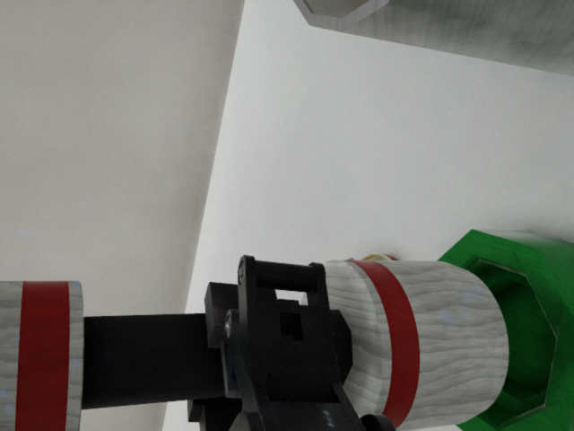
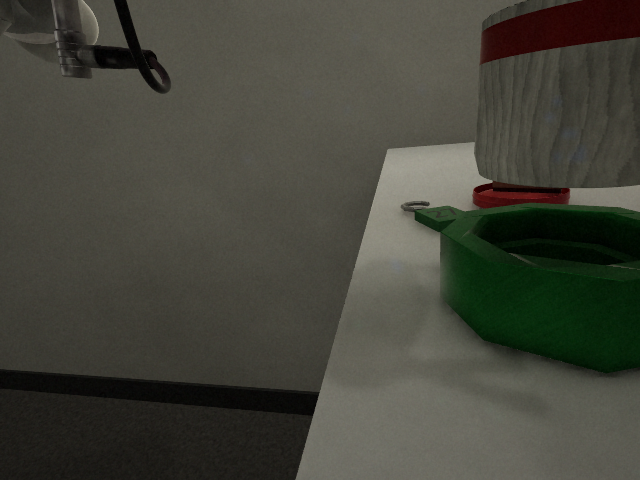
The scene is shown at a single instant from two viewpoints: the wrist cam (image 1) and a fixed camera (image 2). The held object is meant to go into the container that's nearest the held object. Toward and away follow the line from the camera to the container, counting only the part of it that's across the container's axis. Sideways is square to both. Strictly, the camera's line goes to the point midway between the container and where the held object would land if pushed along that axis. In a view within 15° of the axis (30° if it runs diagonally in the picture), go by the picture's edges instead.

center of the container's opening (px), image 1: (485, 339)
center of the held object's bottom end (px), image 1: (454, 339)
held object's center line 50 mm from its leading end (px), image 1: (321, 347)
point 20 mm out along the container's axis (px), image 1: (441, 343)
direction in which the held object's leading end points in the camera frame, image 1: [0.91, 0.04, 0.41]
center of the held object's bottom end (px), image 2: (561, 172)
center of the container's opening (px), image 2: (563, 230)
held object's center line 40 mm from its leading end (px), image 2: (581, 30)
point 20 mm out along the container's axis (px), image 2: (571, 173)
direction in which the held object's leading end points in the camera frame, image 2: [0.08, 0.94, 0.33]
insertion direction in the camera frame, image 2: [0.10, 0.94, 0.32]
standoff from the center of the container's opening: 21.5 mm
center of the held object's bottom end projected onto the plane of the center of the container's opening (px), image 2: (554, 236)
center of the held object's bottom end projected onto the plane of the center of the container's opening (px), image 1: (502, 335)
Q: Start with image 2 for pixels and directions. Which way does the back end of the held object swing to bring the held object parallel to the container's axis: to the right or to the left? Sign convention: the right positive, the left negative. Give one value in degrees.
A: -1
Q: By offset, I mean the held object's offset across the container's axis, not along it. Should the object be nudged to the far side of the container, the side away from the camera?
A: Yes
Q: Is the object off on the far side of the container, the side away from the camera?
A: No
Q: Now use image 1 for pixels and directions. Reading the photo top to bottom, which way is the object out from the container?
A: Toward the top
